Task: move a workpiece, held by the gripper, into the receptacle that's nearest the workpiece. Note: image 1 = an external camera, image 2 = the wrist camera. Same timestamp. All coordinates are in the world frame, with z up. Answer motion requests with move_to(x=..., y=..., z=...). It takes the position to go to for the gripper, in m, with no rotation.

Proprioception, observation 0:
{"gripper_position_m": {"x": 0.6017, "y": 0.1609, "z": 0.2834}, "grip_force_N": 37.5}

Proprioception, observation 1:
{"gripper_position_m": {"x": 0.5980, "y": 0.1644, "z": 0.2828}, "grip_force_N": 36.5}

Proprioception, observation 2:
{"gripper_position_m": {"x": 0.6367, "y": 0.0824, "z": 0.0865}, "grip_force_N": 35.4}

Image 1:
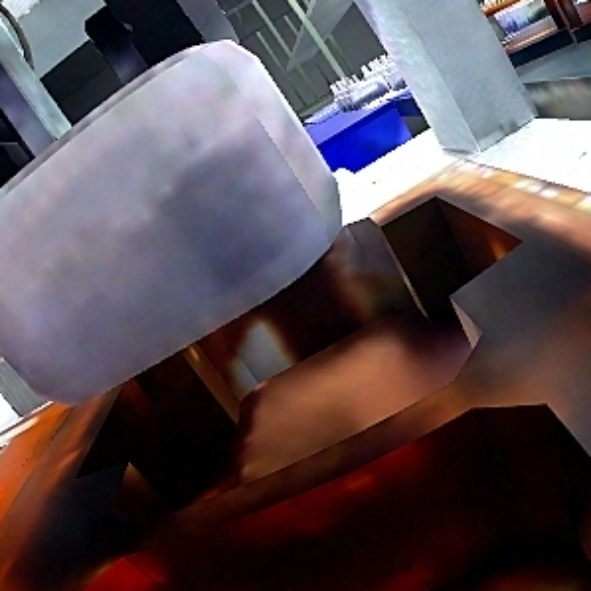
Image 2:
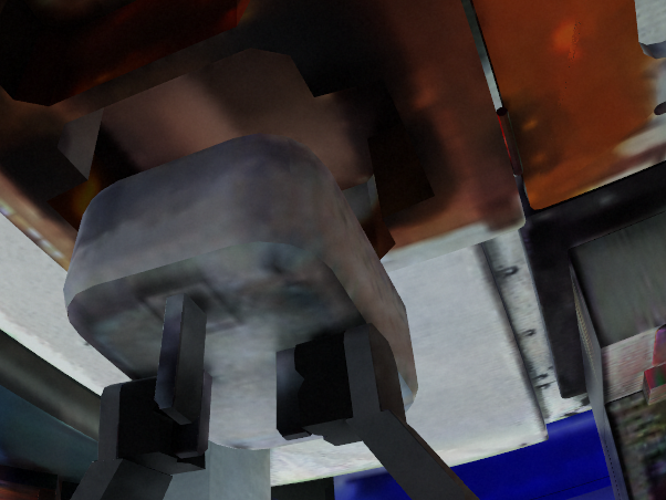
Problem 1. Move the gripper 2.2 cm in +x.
move_to(x=0.6587, y=0.0824, z=0.0865)
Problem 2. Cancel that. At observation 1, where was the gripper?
{"x": 0.5980, "y": 0.1644, "z": 0.2828}
